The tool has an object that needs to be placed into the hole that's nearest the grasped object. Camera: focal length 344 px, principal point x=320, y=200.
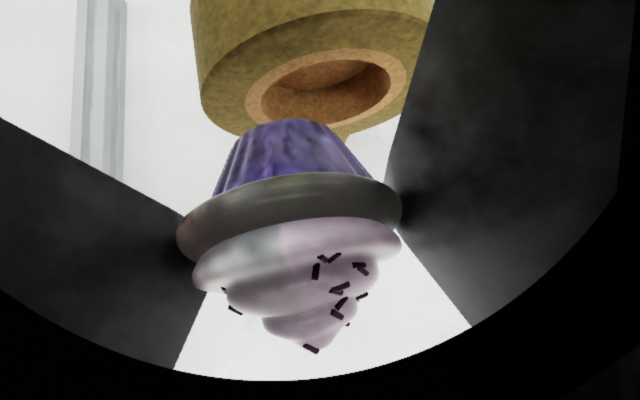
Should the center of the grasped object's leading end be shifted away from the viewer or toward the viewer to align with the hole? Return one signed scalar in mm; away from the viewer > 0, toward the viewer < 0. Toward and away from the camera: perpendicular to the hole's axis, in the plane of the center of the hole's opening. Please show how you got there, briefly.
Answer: Leading end at x=284, y=147, hole at x=325, y=98
Gap along the axis ≈ 18.9 mm
Pushed straight in, it lands at x=274, y=86
Its miss has a component of 21.8 px toward the viewer
Scale that way ≈ 1.58 px/mm
Offset = 21.8 / 1.58 = 13.8 mm
So: +13.8
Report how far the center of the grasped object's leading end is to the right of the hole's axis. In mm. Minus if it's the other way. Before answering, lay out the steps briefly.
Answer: Leading end at x=284, y=147, hole at x=325, y=98
Gap along the axis ≈ 18.9 mm
Pushed straight in, it lands at x=274, y=86
Its miss has a component of 47.9 px to the left
Scale that way ≈ 3.23 px/mm
Offset = 47.9 / 3.23 = 14.8 mm
So: -14.8
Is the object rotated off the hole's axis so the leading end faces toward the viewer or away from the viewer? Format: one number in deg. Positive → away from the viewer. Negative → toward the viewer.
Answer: +11
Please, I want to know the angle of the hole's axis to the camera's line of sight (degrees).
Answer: 64
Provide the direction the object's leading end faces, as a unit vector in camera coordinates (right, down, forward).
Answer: [-0.18, -0.91, 0.36]
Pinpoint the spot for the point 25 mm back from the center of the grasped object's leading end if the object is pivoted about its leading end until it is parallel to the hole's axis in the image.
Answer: x=299, y=235
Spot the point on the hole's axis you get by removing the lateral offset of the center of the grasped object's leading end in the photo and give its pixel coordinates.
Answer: x=336, y=153
